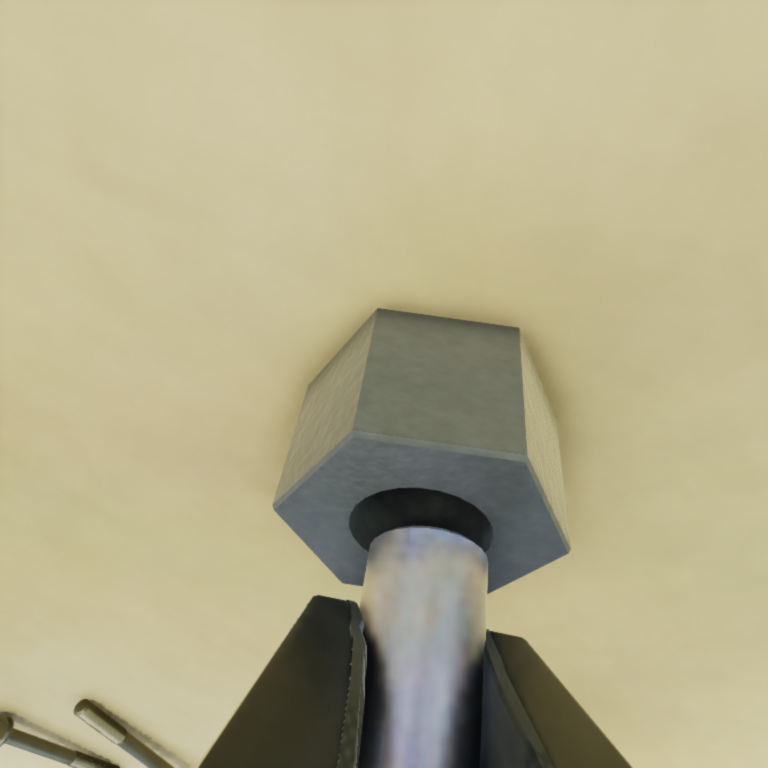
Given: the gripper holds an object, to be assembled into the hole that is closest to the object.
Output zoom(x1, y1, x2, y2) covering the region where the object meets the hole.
zoom(250, 328, 690, 768)
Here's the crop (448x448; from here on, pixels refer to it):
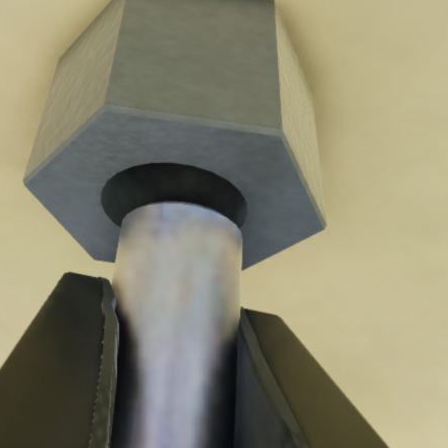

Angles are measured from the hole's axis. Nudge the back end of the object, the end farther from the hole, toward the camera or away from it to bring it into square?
Toward the camera

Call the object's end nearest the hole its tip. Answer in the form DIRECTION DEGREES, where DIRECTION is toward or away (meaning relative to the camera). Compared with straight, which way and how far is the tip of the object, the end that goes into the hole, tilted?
toward 4.5

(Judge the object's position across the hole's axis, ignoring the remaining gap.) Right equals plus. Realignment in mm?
-1 mm

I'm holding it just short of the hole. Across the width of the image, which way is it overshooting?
To the right.

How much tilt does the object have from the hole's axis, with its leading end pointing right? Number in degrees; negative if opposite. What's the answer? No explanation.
1.2

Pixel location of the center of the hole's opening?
x=173, y=207

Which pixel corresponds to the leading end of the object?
x=181, y=228

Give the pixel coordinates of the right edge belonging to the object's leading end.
x=242, y=235

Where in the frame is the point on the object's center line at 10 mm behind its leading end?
x=171, y=330

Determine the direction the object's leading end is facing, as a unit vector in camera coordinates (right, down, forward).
[0.14, -0.74, 0.66]

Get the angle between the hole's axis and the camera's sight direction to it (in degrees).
57.2

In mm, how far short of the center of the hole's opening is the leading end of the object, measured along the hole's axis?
2 mm

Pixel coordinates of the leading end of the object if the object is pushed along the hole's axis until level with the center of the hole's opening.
x=183, y=208

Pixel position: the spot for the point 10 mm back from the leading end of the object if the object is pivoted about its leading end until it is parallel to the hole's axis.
x=174, y=327
